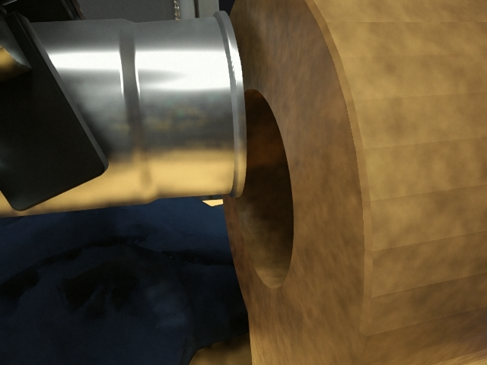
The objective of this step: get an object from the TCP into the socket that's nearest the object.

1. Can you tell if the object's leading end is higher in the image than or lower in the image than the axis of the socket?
higher
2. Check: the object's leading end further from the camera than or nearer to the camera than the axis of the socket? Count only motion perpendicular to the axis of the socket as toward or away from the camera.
further
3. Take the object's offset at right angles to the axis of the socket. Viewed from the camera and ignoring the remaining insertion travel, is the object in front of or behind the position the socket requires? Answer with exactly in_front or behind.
behind
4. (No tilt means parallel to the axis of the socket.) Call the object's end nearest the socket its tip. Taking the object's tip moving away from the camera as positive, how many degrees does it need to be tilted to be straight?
4°
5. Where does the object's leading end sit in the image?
(227, 109)
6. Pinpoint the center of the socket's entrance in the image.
(255, 189)
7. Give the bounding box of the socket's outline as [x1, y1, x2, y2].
[231, 89, 293, 288]
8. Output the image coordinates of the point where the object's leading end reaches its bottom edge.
(236, 196)
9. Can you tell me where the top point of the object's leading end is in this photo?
(218, 17)
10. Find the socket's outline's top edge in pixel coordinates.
(246, 90)
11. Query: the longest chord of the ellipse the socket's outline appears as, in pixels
201 px
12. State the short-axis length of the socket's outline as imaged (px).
57 px
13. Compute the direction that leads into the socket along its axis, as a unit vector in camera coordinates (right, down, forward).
[0.96, -0.11, 0.24]
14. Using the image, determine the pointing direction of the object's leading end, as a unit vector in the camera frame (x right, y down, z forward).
[0.98, -0.11, 0.17]
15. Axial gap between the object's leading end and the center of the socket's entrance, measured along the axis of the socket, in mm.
3.3 mm
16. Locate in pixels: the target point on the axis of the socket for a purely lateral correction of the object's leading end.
(244, 190)
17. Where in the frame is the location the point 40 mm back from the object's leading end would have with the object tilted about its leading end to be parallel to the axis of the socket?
(97, 117)
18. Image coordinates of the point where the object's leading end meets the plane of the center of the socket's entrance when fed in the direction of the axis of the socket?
(237, 108)
